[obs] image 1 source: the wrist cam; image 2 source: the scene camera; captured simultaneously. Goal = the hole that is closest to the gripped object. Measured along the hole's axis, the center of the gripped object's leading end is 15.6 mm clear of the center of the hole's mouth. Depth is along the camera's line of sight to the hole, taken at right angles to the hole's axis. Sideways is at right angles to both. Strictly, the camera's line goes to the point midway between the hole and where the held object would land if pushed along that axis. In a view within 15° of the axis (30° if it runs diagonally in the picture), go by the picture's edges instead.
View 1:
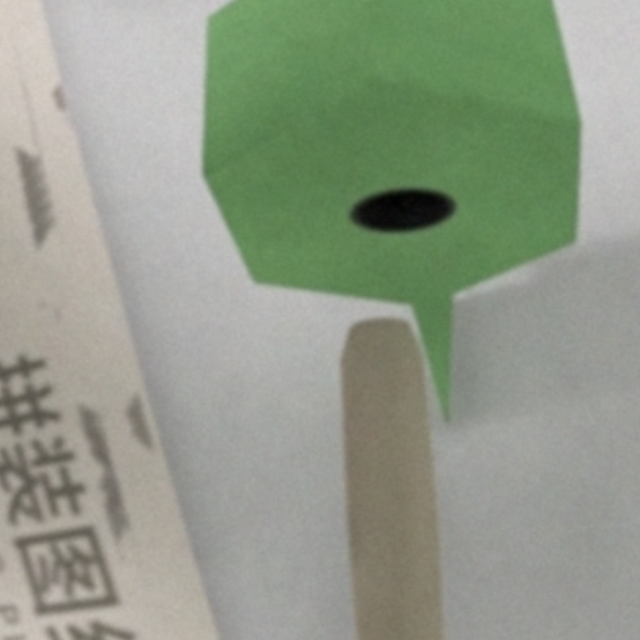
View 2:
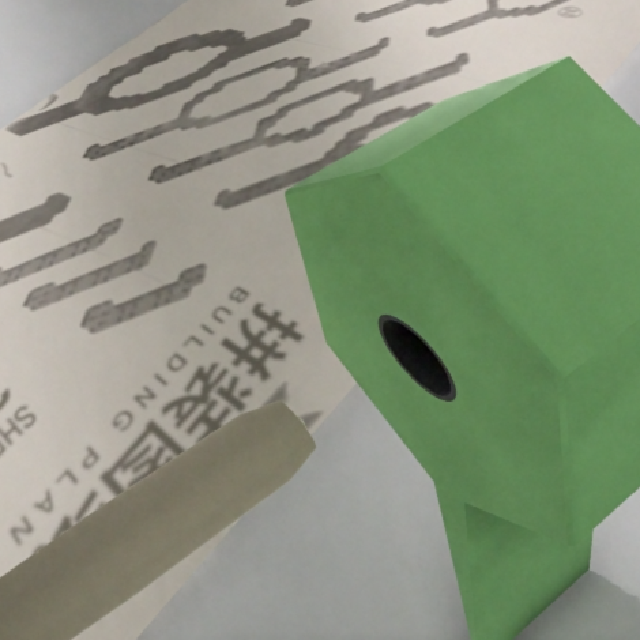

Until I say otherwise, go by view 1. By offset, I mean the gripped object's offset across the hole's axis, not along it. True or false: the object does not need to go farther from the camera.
True
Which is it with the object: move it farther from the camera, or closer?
Move it closer to the camera, 3.6 mm.
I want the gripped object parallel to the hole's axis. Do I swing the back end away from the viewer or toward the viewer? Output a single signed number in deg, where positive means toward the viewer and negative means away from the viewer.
1
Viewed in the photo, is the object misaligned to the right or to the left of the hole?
Left
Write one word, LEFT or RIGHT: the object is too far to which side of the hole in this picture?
LEFT
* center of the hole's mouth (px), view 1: (403, 211)
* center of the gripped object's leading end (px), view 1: (378, 321)
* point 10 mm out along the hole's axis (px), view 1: (408, 270)
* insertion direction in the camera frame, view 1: [-0.06, -0.89, 0.46]
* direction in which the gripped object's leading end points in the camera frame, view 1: [-0.05, -0.89, 0.45]
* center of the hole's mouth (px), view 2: (415, 357)
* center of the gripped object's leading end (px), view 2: (302, 420)
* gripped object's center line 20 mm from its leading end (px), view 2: (169, 514)
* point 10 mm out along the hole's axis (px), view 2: (355, 400)
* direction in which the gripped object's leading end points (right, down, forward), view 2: [0.78, -0.50, 0.38]
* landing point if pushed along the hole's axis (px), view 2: (395, 355)
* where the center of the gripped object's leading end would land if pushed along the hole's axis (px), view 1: (371, 227)
